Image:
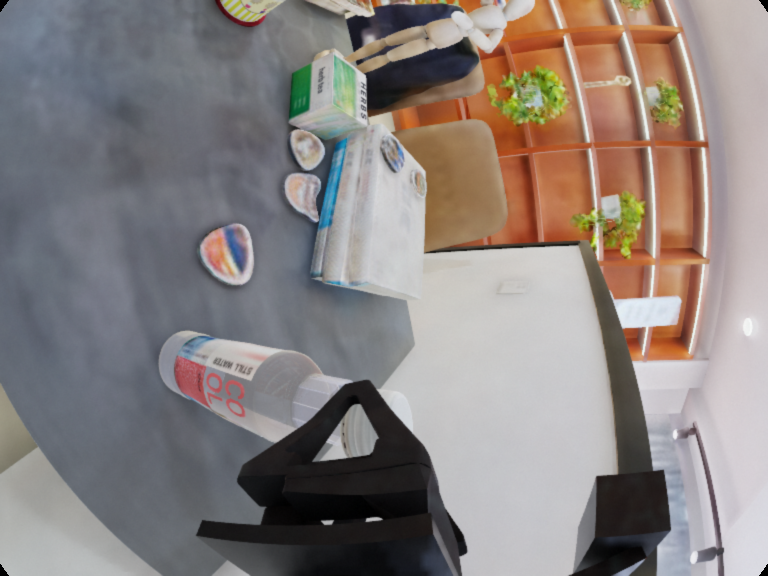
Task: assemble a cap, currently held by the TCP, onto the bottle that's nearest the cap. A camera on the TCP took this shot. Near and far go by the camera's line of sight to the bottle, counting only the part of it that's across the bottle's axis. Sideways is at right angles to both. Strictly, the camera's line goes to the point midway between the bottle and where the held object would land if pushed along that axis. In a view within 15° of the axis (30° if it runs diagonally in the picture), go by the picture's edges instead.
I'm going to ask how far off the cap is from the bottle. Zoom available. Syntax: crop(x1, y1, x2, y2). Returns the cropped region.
crop(280, 370, 420, 510)
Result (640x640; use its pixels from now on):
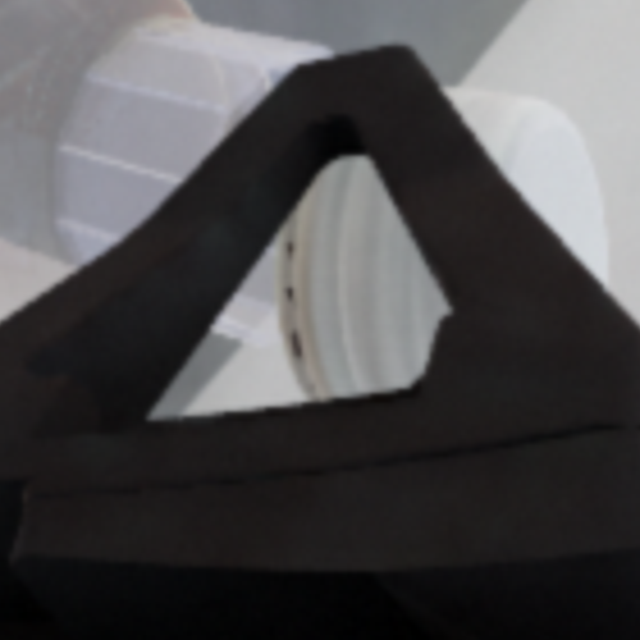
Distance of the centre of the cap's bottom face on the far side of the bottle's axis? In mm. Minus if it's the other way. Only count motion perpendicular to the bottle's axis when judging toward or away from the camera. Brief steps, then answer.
Leading end at (357, 268), bottle at (294, 197)
Gap along the axis ≈ 5.7 mm
Pushed straight on, it lands at (317, 258)
Its miss has a component of 37.7 px away from the camera
Scale that way ≈ 4.91 px/mm
Offset = 37.7 / 4.91 = 7.7 mm
Final answer: +7.7
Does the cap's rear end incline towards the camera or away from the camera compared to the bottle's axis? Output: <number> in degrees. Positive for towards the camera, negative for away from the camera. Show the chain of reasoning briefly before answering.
If it were straight, the cap would be seen about 58° from end-on
It's seen about 63° from end-on
Its rear end leans 63 - 58 = 5° away from the camera, so its leading end points towards the camera
Final answer: -5
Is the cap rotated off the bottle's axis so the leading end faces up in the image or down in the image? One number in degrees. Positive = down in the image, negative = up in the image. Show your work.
Leading end at (357, 268)
10 mm back along its center line: (435, 270)
If it were straight, that would be at (430, 286)
The difference has a component of 17.0 px up in the image
At about 8.61 px/mm, that's 17.0 / 8.61 = 2.0 mm
Its rear end leans asin(2.0 / 10) = 12° that way, so its leading end points down in the image
Final answer: +12
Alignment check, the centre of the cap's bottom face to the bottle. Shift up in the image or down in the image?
Up
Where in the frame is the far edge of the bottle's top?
(375, 220)
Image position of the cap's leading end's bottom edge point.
(347, 428)
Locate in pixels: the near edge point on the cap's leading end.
(274, 247)
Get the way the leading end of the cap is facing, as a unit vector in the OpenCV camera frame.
[-0.92, 0.16, 0.36]
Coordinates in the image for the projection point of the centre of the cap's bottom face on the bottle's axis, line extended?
(334, 207)
